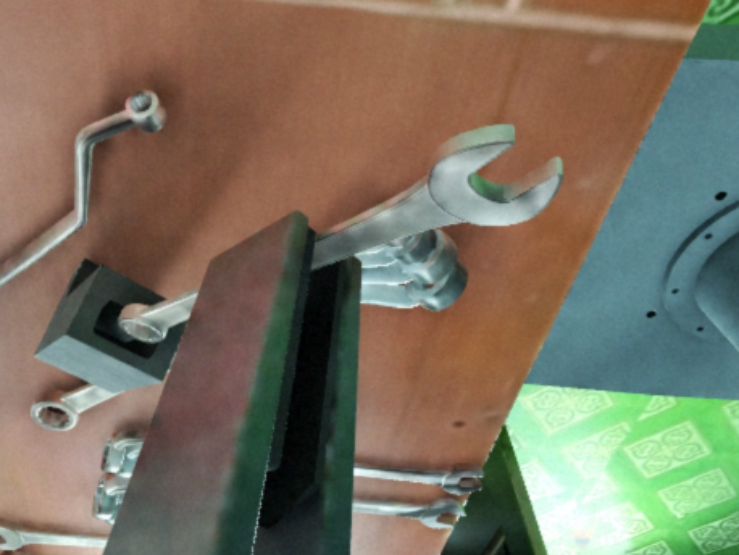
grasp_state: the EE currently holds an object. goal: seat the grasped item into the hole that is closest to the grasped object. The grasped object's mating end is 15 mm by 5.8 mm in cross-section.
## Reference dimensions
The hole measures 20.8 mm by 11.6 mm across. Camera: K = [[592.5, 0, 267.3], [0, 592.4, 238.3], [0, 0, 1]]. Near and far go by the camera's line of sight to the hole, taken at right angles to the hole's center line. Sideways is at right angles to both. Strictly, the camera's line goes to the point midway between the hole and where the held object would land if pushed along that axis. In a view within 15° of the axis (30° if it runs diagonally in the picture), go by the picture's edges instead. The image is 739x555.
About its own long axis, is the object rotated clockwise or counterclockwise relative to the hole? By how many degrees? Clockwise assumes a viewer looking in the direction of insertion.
counterclockwise, 1°
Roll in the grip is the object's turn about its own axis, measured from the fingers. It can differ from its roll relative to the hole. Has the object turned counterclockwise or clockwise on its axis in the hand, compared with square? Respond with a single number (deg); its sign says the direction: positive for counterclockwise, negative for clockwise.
1
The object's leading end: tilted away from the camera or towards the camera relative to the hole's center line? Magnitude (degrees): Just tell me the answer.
towards, 13°
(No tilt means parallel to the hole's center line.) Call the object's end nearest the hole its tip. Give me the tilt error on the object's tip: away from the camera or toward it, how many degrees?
Toward the camera, 13°
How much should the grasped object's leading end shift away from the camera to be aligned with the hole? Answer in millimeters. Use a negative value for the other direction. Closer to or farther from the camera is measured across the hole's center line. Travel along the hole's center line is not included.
-0.2
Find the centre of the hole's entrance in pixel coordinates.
(129, 329)
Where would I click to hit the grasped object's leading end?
(131, 328)
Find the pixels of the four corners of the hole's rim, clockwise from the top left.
(107, 298), (165, 328), (150, 361), (90, 331)
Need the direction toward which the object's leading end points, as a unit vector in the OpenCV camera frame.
[-0.66, 0.31, 0.68]
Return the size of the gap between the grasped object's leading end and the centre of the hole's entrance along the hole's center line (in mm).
1.5 mm
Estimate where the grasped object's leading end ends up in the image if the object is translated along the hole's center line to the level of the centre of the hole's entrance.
(129, 329)
